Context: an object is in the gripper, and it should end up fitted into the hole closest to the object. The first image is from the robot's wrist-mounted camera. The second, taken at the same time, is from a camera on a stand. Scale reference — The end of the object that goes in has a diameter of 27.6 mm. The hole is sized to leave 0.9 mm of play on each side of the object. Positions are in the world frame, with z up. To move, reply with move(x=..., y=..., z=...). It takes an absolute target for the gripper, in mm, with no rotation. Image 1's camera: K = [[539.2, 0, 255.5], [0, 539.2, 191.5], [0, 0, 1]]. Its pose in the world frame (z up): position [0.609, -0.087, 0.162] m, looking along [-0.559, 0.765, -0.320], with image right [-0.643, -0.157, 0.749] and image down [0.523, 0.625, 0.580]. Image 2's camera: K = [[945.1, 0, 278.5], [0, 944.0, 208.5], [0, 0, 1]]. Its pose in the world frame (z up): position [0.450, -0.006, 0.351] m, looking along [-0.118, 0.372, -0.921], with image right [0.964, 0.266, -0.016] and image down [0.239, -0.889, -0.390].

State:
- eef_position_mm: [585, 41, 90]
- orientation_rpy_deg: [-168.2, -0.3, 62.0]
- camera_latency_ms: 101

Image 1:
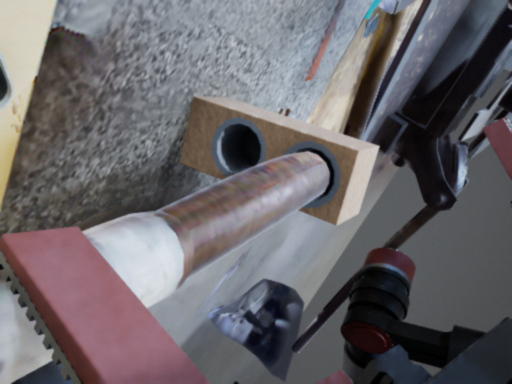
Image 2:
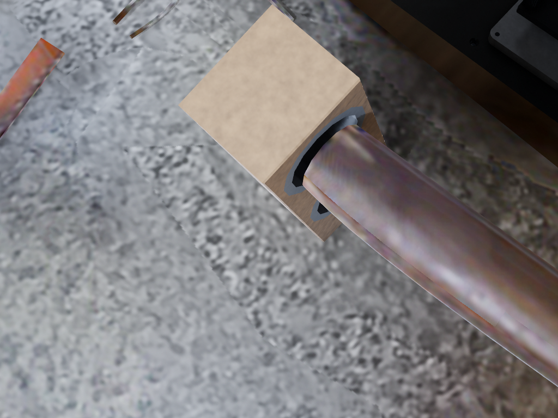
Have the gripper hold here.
move(x=585, y=41, z=90)
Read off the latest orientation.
[-168.2, -0.3, 62.0]
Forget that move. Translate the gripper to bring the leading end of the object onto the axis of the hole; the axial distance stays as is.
move(x=585, y=41, z=90)
